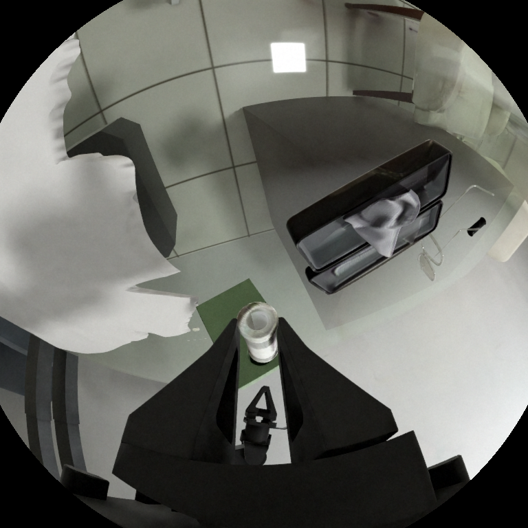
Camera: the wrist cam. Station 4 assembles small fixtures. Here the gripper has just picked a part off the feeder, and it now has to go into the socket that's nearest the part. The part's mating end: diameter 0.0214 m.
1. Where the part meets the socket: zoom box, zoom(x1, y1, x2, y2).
zoom(210, 270, 320, 380)
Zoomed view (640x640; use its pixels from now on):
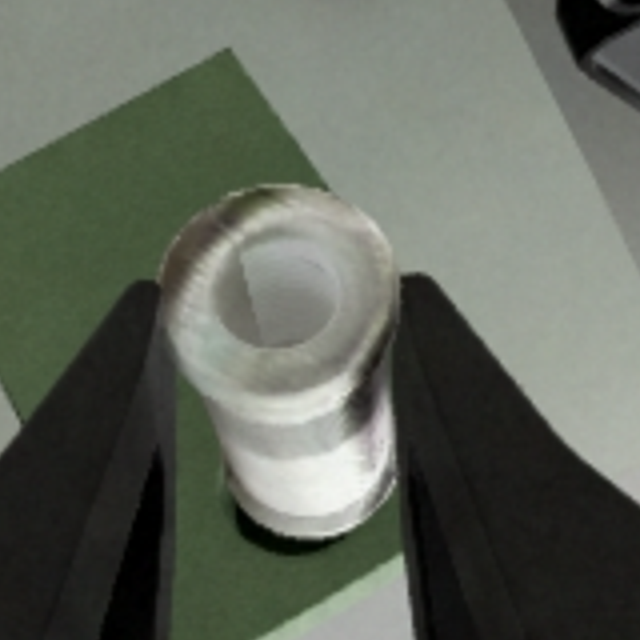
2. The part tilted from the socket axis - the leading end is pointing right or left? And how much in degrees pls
right, 1°
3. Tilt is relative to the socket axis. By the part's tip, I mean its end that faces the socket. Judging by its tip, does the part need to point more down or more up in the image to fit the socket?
up
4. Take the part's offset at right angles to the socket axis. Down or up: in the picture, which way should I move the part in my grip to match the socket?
up
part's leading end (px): [311, 455]
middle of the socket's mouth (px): [293, 481]
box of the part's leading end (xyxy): [224, 374, 400, 539]
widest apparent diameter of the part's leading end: 177 px
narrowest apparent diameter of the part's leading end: 164 px
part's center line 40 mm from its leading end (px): [280, 332]
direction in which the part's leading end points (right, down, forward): [0.07, 0.64, 0.76]
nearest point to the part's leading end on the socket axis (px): [271, 421]
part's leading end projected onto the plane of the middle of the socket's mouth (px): [326, 509]
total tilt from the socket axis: 4°
